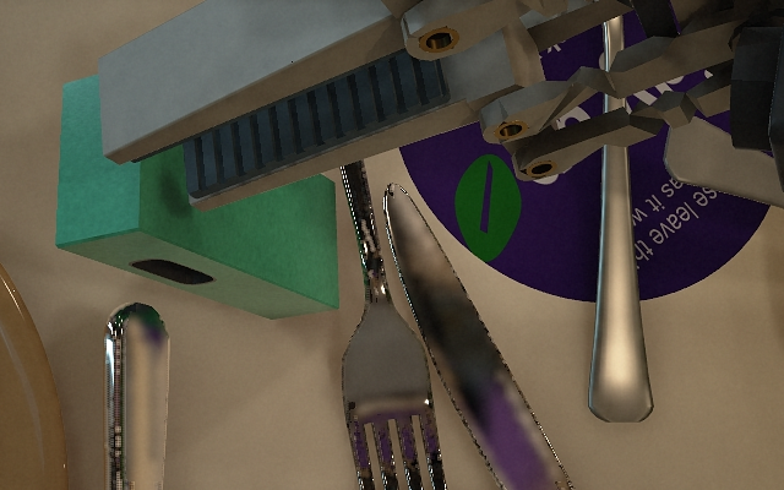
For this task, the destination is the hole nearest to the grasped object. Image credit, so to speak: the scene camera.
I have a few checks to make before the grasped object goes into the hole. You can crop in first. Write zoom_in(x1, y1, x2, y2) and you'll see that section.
zoom_in(0, 150, 340, 490)
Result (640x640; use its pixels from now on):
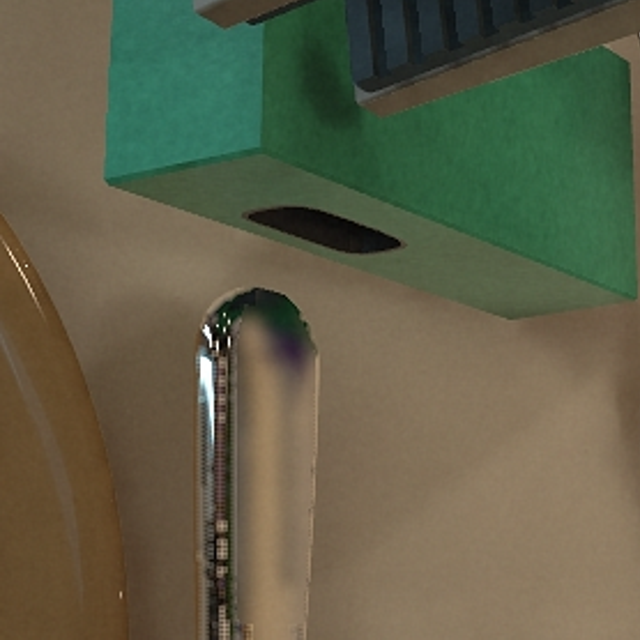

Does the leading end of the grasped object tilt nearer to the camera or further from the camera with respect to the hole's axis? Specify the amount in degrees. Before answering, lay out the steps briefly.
If it were straight, the grasped object would be seen about 77° from end-on
It's seen about 78° from end-on
Its rear end leans 78 - 77 = 1° further from the camera, so its leading end points nearer to the camera
So: 1 degree nearer

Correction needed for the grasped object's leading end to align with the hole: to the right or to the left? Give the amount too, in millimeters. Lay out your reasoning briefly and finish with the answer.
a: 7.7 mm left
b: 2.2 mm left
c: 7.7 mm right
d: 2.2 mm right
Leading end at (261, 292), hole at (329, 230)
Gap along the axis ≈ 7.0 mm
Pushed straight in, it lands at (263, 235)
Its miss has a component of 66.2 px to the left
Scale that way ≈ 8.55 px/mm
Offset = 66.2 / 8.55 = 7.7 mm
So: c

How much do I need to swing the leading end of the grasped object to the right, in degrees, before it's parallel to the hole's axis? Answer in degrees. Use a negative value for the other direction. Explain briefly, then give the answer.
Leading end at (261, 292)
30 mm back along its center line: (254, 547)
If it were straight, that would be at (255, 547)
The difference has a component of 1.6 px to the left
At about 8.99 px/mm, that's 1.6 / 8.99 = 0.2 mm
Its rear end leans asin(0.2 / 30) = 0° that way
So: 0

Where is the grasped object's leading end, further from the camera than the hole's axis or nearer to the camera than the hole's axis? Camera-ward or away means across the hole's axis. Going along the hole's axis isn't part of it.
Further

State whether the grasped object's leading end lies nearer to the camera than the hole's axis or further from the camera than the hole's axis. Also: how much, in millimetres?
2.6 mm further
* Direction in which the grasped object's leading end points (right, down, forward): [-0.04, -0.96, 0.27]
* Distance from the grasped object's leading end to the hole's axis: 8.2 mm
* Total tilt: 1 degree
